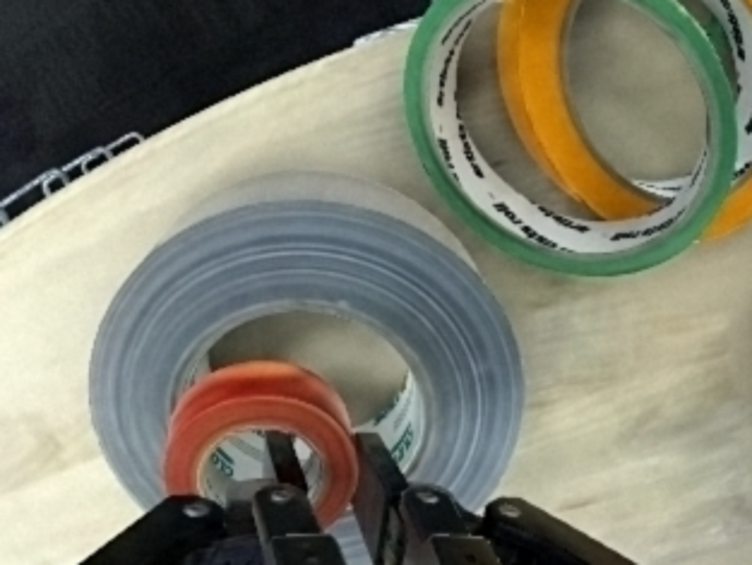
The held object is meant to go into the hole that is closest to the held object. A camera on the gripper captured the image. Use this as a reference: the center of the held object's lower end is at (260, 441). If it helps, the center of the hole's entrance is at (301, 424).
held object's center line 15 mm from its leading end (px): (262, 471)
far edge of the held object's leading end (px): (252, 510)
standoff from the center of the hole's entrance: 11 mm
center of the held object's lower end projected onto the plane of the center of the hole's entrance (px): (263, 421)

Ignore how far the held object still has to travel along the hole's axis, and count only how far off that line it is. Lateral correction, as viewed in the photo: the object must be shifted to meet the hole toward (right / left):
Right

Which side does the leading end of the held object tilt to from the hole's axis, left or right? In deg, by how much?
left, 9 deg

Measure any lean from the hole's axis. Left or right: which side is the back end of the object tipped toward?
Right
